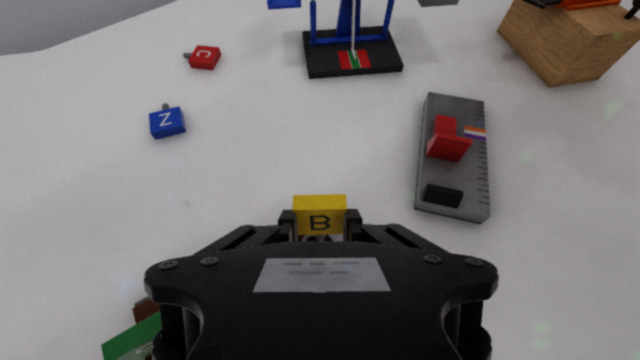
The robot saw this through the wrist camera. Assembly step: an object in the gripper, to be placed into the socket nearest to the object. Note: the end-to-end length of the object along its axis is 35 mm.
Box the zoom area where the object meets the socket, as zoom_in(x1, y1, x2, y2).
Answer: zoom_in(290, 180, 390, 280)
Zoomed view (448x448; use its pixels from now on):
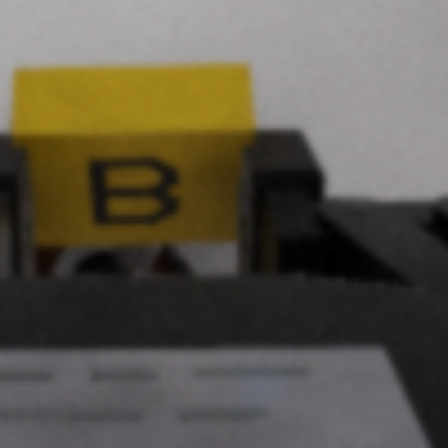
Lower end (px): (136, 257)
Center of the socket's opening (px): (103, 283)
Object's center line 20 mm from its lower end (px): (134, 173)
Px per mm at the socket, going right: 7.4
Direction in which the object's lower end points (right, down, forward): [0.01, 0.65, 0.76]
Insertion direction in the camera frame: [0.00, 0.51, 0.86]
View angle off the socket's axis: 18°
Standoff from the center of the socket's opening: 9.3 mm
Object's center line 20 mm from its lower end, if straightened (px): (137, 198)
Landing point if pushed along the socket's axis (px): (136, 280)
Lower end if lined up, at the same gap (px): (101, 260)

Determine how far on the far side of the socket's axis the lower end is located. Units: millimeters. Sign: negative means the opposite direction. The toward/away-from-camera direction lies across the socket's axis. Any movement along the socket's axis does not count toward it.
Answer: 0.3

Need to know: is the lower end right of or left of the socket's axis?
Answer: Right

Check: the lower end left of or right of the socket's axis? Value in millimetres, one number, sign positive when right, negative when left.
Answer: 4.4

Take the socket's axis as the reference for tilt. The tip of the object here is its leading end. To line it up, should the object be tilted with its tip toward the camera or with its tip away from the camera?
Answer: Tilt it 10° with its tip away from the camera.

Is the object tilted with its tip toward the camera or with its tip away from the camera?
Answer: It's tilted 10° with its tip toward the camera.
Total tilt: 10°
